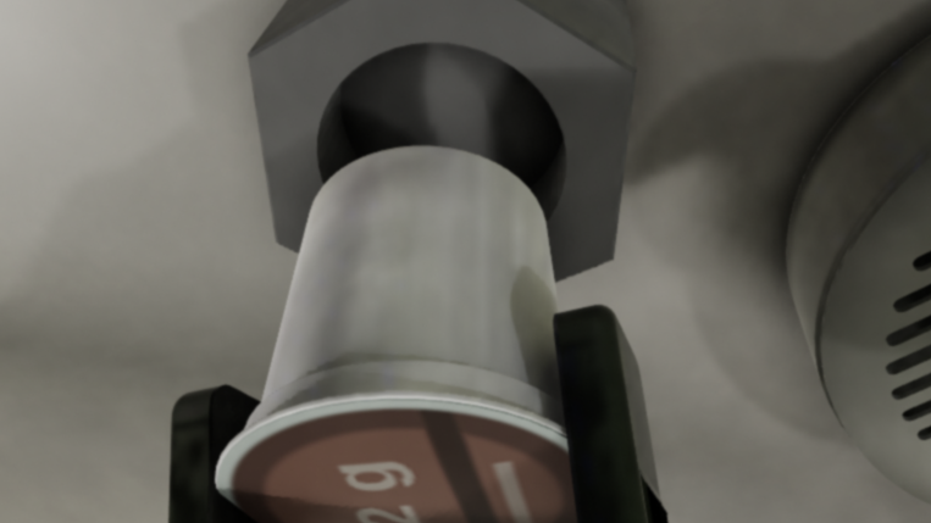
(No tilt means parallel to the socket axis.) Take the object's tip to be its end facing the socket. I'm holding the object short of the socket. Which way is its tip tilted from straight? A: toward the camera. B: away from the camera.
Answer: A
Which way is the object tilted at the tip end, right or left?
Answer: Left
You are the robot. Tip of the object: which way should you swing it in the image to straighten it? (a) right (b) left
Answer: a
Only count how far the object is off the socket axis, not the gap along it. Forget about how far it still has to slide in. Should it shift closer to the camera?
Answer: Yes
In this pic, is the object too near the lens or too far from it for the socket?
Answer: Too far
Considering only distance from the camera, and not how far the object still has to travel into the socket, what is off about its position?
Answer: It is too far from the camera
